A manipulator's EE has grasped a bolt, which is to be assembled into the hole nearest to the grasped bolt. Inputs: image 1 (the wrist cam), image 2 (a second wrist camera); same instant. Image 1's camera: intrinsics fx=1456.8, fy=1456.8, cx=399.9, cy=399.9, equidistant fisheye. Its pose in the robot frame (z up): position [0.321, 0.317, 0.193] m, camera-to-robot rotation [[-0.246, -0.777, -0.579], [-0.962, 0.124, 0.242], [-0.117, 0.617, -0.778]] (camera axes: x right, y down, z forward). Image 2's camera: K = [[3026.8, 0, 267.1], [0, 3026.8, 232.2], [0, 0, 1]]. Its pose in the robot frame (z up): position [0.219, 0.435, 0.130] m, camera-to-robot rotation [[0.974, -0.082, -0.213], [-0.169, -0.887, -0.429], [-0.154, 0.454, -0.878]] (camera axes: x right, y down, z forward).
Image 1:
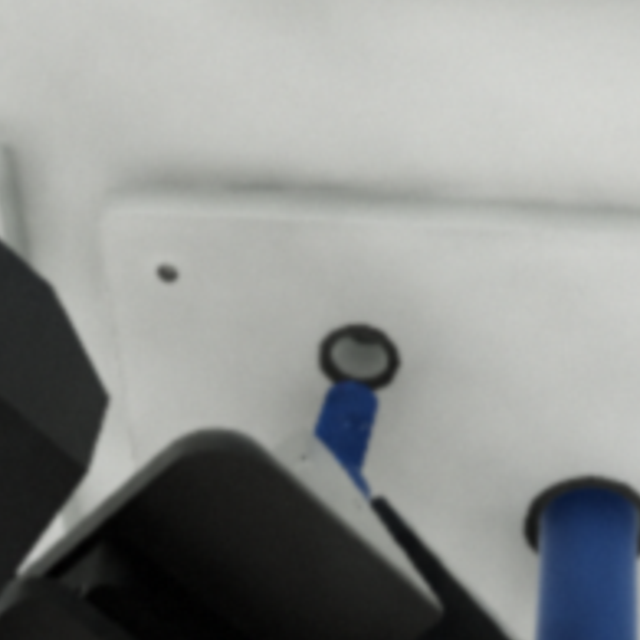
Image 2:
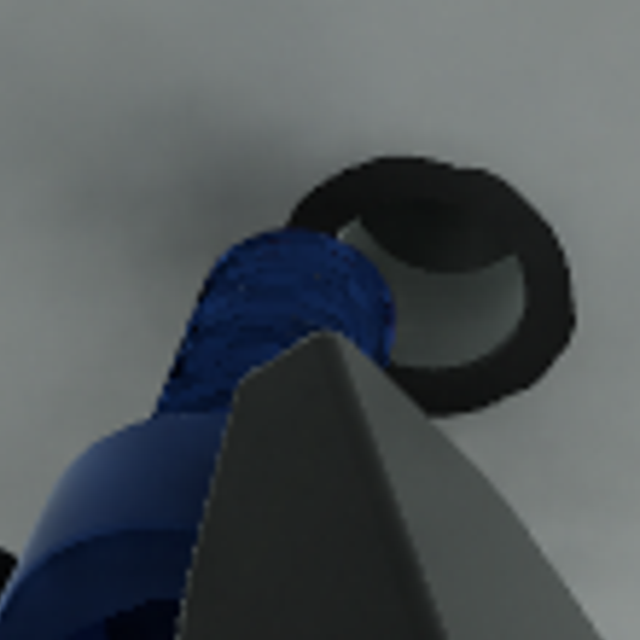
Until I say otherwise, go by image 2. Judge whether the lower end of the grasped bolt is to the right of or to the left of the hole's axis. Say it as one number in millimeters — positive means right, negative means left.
-4.8
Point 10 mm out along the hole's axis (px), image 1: (349, 399)
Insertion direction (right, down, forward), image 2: [0.15, -0.45, 0.88]
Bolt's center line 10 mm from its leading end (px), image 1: (340, 443)
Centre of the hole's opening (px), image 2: (423, 290)
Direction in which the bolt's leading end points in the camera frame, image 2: [0.16, -0.43, 0.89]
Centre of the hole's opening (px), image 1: (359, 359)
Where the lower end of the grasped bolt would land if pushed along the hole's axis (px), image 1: (355, 383)

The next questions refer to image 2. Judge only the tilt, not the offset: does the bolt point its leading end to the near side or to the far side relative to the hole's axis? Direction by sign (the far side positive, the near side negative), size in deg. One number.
2
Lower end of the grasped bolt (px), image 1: (351, 401)
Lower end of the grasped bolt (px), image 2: (298, 311)
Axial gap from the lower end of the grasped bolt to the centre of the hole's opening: 4.5 mm
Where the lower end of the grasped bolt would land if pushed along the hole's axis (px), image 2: (313, 262)

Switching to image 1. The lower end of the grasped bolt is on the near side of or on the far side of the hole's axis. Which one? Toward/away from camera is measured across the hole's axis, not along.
Far side
